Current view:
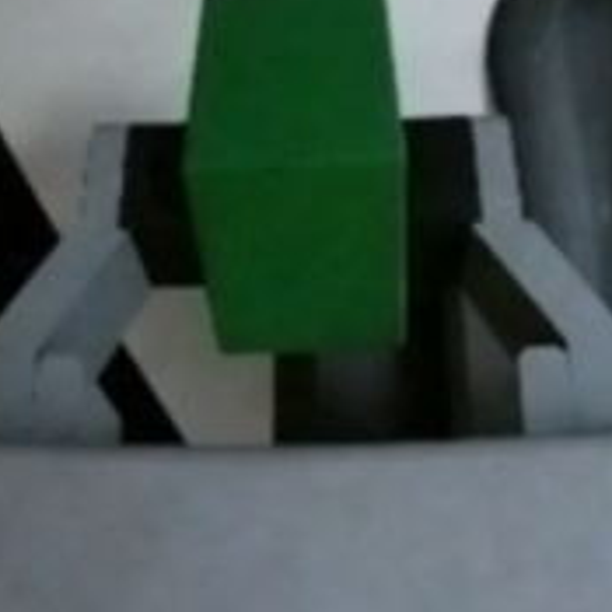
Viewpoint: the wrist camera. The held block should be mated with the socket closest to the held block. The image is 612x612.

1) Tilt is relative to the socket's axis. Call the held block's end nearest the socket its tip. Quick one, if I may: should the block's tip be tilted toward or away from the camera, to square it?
Away
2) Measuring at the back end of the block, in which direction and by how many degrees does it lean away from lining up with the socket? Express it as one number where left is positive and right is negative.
+7°
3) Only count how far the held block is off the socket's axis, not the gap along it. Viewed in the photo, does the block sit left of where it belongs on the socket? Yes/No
Yes
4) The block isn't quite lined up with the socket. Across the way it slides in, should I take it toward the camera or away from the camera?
away
